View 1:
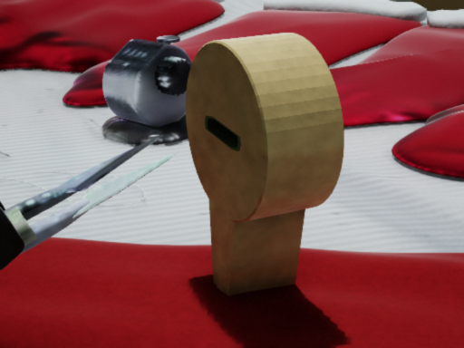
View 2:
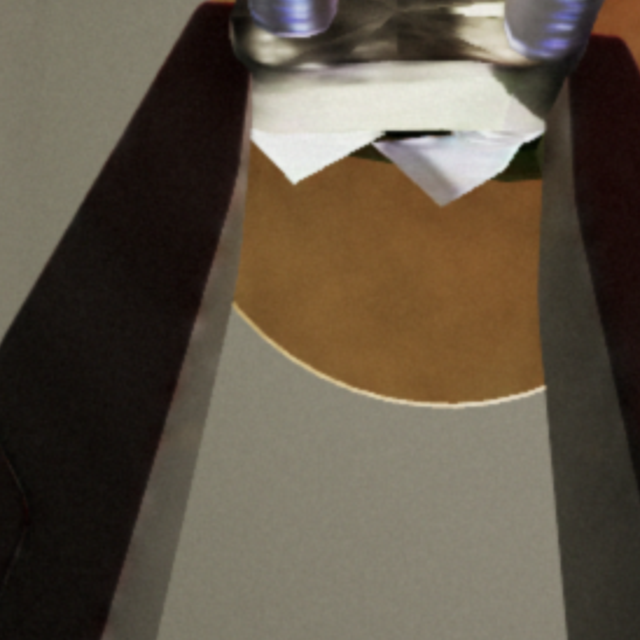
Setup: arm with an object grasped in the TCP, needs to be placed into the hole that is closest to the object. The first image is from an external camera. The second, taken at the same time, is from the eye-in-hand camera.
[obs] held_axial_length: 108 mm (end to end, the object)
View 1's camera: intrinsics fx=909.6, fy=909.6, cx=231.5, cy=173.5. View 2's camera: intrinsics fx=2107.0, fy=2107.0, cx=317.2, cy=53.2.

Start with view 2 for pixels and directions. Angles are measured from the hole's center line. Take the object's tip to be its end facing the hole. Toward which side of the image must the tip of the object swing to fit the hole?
Right
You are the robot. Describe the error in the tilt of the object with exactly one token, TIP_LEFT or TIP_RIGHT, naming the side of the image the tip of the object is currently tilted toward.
TIP_LEFT
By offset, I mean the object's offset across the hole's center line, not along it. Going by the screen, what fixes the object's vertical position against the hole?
Bring it higher
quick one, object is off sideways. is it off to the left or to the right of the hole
to the left
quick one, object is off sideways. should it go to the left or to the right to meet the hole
to the right
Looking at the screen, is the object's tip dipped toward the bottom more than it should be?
Yes
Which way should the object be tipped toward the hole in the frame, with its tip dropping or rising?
rising
